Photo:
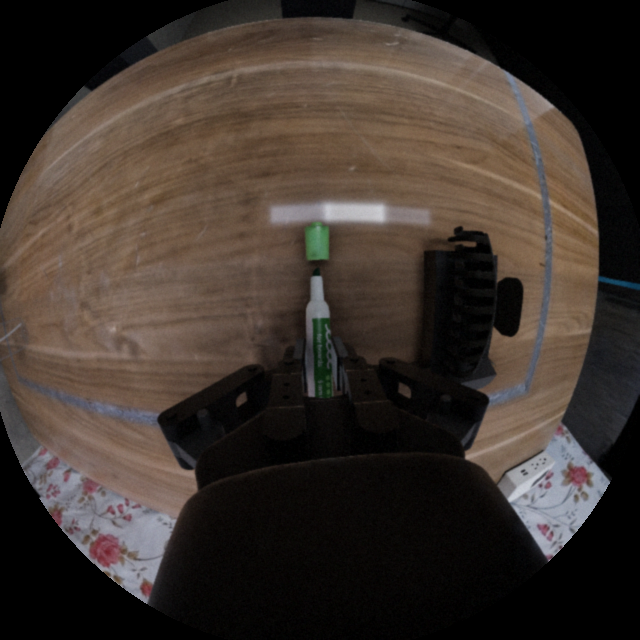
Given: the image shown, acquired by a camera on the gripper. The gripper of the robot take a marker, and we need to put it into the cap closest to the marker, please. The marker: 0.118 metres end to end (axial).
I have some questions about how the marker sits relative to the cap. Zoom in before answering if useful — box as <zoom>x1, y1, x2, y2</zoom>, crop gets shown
<zoom>260, 230, 360, 330</zoom>
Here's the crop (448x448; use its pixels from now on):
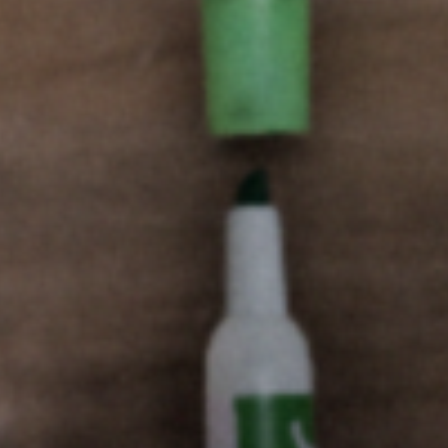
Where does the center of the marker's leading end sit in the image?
(256,168)
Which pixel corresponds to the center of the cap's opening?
(259,132)
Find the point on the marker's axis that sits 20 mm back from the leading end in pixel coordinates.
(261,296)
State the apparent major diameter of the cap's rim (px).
61 px
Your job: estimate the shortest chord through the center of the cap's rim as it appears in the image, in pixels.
2 px
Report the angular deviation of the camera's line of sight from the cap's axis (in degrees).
89°
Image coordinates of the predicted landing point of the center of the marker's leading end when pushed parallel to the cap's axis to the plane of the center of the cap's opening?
(255,132)
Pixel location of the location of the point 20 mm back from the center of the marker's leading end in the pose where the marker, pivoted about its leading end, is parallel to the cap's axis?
(260,296)
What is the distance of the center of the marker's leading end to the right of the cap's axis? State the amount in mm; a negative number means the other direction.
-0.6
